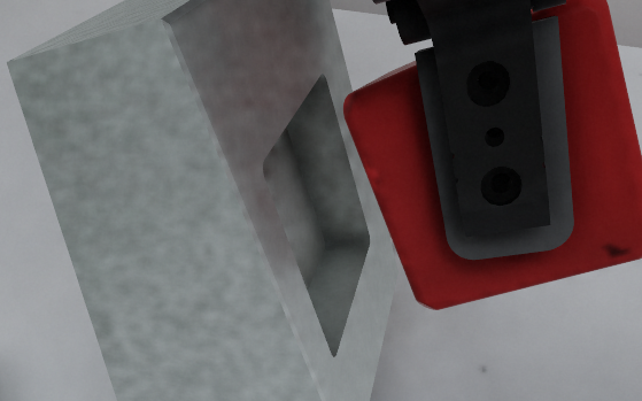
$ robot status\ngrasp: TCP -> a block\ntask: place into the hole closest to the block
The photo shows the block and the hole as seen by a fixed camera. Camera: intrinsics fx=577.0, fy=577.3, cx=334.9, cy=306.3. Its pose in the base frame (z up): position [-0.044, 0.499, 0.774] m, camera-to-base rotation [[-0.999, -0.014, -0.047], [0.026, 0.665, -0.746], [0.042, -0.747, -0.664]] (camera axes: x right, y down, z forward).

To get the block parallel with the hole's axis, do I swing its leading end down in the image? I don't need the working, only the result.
no
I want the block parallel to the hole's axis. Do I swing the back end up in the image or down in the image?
down
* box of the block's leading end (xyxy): [334, 75, 442, 317]
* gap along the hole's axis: 18.5 mm
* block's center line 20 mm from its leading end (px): (483, 155)
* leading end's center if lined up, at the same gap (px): (401, 202)
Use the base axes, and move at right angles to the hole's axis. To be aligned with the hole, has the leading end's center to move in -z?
yes
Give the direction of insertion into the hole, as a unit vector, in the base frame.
[0.92, -0.23, -0.31]
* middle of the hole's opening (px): (329, 212)
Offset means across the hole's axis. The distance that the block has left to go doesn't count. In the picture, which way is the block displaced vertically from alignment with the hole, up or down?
Up
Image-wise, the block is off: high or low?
High
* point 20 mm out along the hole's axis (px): (407, 201)
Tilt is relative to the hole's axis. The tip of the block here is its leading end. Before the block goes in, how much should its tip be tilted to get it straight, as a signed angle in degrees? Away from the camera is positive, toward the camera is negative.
-2°
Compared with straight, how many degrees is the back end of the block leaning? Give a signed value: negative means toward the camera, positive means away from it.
-2°
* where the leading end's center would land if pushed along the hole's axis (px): (326, 195)
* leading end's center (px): (399, 185)
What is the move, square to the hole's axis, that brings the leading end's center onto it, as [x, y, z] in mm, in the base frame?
[-0.7, 1.9, -3.5]
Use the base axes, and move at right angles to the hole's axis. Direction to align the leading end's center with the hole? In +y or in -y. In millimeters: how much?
1.9 mm +y
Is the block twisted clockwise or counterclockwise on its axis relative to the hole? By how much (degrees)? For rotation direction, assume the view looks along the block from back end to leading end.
13° clockwise
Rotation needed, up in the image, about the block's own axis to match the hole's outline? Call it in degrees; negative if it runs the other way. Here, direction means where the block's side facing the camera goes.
-13
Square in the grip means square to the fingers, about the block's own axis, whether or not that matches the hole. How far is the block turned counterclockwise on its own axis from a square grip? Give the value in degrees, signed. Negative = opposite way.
0
